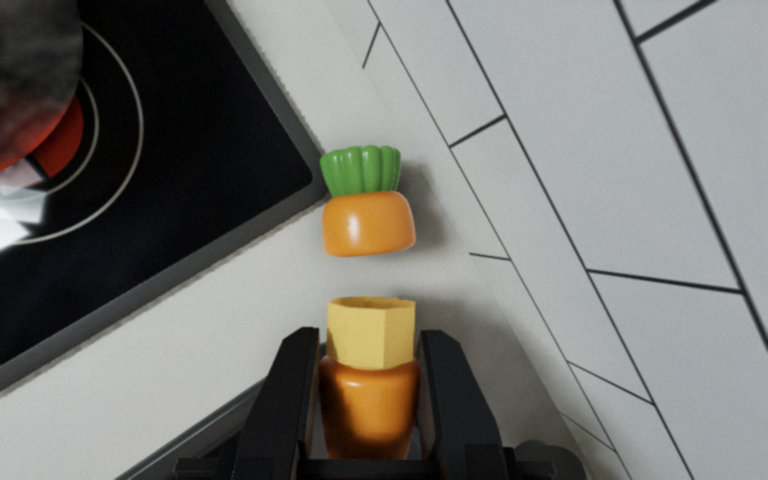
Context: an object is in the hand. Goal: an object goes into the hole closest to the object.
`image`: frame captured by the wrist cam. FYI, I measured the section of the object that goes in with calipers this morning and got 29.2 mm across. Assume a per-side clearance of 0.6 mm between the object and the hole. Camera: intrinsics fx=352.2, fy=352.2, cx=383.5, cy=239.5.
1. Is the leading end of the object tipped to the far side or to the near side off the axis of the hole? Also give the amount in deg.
far side, 5.5°
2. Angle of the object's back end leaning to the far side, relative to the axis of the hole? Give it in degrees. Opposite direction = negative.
-5.5
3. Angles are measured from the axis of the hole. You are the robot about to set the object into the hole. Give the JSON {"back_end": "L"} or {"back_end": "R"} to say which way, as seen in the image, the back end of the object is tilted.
{"back_end": "L"}
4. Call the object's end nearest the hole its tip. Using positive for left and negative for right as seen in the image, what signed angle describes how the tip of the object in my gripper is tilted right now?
-8.7°
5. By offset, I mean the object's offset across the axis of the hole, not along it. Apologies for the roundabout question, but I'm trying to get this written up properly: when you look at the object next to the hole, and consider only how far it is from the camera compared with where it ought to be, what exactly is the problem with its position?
It's too close to the camera
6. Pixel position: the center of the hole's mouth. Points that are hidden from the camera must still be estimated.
(370, 250)
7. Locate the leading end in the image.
(373, 302)
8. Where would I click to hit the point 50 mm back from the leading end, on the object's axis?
(367, 446)
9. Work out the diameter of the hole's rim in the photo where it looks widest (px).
77 px
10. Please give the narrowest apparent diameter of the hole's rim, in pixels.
8 px
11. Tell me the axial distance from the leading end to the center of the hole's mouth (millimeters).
16 mm
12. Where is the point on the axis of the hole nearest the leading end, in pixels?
(375, 290)
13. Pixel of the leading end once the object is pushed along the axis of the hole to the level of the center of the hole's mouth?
(368, 256)
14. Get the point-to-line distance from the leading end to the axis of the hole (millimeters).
19 mm
